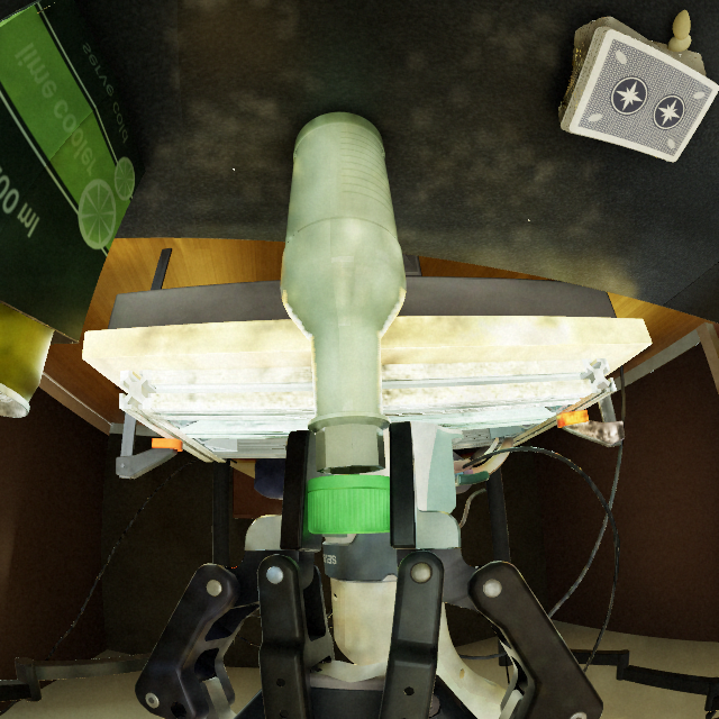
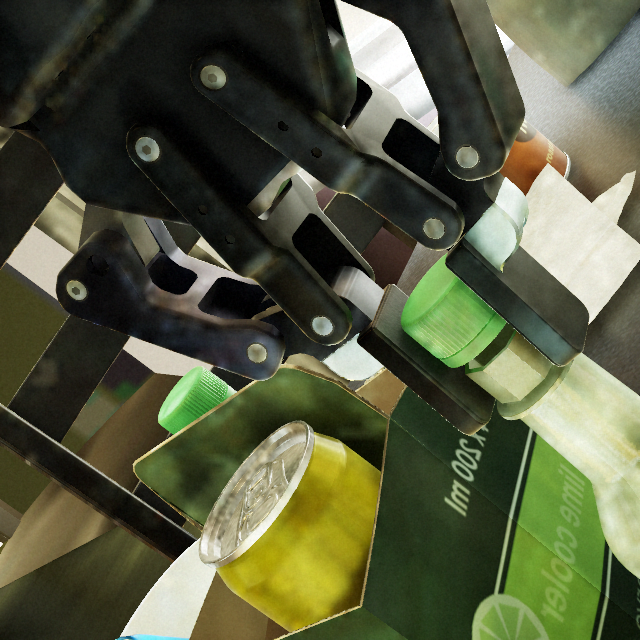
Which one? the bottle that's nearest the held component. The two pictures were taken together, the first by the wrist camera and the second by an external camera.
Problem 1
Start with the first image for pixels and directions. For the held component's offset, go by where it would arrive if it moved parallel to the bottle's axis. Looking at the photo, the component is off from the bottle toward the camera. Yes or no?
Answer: Yes
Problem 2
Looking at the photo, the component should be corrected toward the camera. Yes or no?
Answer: No
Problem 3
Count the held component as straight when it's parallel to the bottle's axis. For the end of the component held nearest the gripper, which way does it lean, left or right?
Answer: left
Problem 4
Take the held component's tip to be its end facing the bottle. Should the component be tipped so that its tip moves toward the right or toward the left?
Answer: Its tip should move toward the left.
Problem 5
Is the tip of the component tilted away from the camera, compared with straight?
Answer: Yes
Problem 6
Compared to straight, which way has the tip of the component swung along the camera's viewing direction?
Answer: Away from the camera
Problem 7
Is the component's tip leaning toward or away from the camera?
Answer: It's leaning away from the camera.
